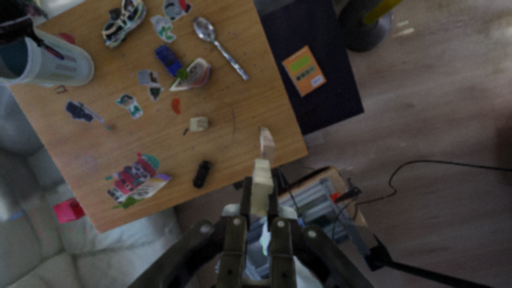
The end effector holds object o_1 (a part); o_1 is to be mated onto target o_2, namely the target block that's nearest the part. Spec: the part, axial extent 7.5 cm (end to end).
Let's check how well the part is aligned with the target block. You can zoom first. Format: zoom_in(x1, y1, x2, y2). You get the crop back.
zoom_in(200, 130, 300, 230)
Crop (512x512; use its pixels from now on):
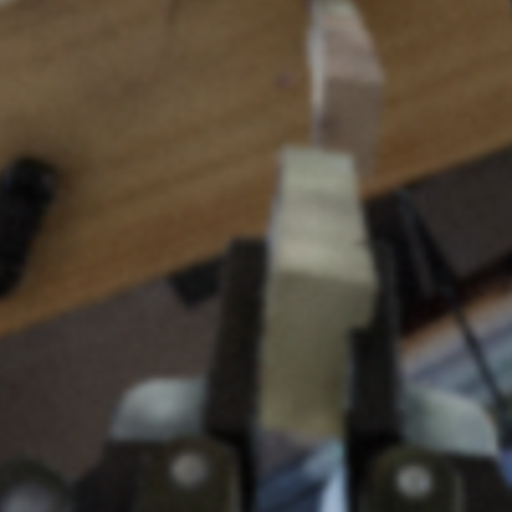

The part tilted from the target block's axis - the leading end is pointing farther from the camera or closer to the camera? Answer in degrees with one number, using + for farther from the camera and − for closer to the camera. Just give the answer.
+0.9

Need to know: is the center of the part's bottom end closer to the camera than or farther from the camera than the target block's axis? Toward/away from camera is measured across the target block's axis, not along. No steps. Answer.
Farther

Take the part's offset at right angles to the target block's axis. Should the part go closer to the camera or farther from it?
Closer

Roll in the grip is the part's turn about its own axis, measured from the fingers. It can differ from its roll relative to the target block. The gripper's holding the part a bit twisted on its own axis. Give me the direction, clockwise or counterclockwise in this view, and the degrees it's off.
Clockwise, 6.9°

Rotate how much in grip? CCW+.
+6.9°

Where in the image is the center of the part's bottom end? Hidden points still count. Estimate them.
[307, 203]

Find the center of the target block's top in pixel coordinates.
[348, 130]

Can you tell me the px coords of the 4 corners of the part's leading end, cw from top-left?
[282, 143], [350, 154], [332, 261], [265, 251]

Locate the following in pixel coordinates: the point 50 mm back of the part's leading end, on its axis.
[308, 292]

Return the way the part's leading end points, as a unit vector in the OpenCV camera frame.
[0.02, -0.17, 0.99]

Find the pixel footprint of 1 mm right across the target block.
4.1

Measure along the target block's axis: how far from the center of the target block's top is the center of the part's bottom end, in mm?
Can't tell exactly from nearly end-on: roughly 4 to 29 mm. A look from the side would help.

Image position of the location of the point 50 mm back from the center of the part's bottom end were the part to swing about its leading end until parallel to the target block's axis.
[306, 297]
